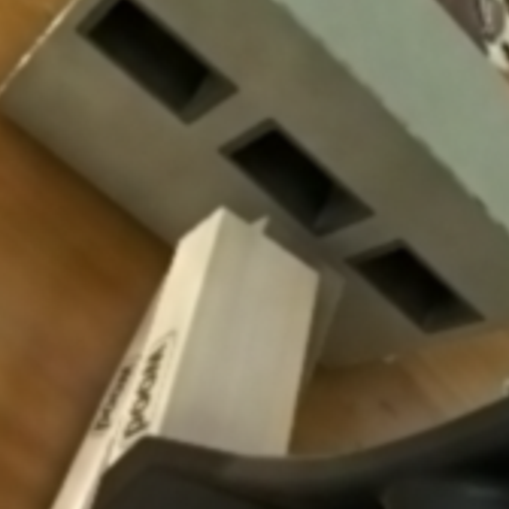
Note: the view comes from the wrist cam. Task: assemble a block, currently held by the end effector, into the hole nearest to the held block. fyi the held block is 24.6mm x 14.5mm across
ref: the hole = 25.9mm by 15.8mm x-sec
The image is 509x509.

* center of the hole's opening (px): [295, 181]
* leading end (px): [250, 256]
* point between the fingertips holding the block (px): [193, 490]
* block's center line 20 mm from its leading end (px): [229, 338]
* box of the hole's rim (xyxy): [228, 127, 363, 229]
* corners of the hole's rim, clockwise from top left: [228, 155], [274, 127], [363, 209], [314, 229]
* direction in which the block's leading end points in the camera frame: [0.17, -0.77, 0.61]
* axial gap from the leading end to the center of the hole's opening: 21 mm
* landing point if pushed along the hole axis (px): [287, 178]
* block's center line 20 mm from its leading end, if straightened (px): [210, 340]

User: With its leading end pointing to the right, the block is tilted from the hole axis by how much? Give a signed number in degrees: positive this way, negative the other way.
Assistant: -8

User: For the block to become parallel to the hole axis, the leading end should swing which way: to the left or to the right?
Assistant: right

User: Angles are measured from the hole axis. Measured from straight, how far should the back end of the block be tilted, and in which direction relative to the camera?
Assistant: 9°, away from the camera

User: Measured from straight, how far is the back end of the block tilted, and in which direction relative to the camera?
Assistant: 9°, toward the camera
